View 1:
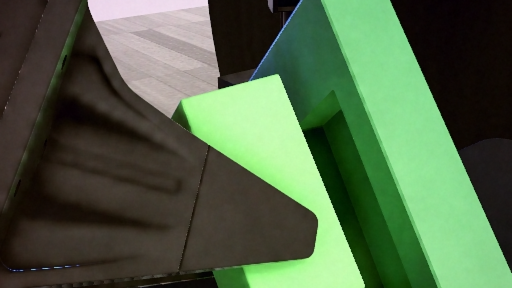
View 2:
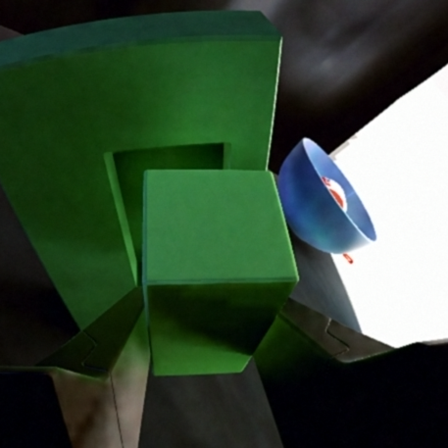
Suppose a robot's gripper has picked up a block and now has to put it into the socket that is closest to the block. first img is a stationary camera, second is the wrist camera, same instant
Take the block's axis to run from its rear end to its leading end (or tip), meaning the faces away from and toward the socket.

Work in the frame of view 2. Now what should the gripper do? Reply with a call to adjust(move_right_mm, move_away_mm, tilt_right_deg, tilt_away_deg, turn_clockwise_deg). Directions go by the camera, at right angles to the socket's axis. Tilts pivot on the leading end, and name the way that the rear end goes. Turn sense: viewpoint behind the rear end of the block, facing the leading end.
adjust(-6.9, 9.1, 1, -5, -5)
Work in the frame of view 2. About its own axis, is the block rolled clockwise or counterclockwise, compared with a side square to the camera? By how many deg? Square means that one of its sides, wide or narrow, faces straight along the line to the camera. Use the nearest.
clockwise, 7°
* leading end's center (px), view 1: [300, 187]
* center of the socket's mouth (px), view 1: [347, 210]
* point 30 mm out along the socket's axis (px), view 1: [257, 237]
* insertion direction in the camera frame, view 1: [0.90, -0.20, 0.39]
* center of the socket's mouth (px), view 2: [174, 228]
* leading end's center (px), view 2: [199, 246]
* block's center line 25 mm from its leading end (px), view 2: [206, 329]
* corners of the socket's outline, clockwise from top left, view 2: [102, 152], [231, 142], [223, 281], [136, 287]
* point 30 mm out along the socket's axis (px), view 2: [180, 308]
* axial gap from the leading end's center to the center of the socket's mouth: 15.7 mm
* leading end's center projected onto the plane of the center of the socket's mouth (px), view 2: [194, 206]
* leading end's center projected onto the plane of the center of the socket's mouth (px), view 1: [346, 175]
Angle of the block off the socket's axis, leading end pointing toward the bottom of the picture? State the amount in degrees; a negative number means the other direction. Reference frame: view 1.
-5
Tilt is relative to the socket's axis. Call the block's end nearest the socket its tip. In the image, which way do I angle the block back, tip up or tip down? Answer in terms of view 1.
Tip down
